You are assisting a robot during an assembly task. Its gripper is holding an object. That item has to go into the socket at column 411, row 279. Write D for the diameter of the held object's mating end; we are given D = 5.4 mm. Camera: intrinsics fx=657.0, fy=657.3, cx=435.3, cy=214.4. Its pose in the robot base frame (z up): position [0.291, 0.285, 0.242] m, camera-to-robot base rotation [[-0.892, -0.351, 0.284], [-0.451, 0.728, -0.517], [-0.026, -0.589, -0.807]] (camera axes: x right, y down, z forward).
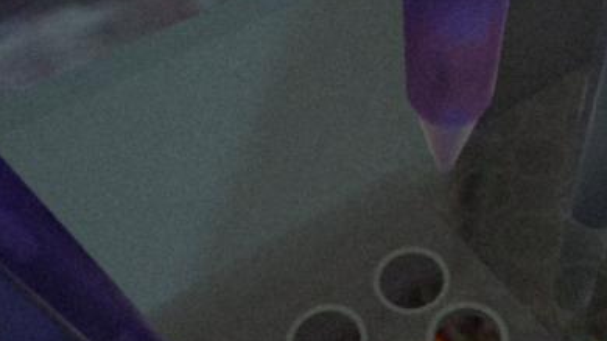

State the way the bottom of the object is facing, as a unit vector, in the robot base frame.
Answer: [0.07, -0.03, -1.00]
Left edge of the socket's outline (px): [378, 281]
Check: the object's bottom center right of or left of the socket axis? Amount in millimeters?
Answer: Right, 6.2 mm
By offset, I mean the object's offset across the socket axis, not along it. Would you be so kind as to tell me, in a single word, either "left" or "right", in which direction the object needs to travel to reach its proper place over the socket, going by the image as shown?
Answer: left
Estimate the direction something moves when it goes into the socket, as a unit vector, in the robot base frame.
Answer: [0.00, 0.00, -1.00]
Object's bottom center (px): [444, 170]
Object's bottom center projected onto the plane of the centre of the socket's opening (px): [447, 283]
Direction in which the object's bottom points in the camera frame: [-0.03, 0.54, 0.84]
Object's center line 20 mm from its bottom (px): [450, 64]
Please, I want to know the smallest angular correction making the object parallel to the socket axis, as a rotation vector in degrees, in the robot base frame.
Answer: [1, 4, 0]
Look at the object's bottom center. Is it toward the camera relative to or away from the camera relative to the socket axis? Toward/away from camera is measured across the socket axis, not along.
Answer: Toward
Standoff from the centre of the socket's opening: 30.9 mm
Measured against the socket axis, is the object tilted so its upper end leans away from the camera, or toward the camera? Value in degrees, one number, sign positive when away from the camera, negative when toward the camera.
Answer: -3
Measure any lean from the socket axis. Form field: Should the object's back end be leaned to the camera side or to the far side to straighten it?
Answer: The back end should be leaned 3° to the far side.
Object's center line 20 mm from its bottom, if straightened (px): [441, 58]
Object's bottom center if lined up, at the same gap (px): [399, 166]
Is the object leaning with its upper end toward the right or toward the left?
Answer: Its upper end is leaning toward the right.
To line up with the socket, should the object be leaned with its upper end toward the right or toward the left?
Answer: Its upper end should be leaned toward the left.
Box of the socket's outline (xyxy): [379, 251, 443, 308]
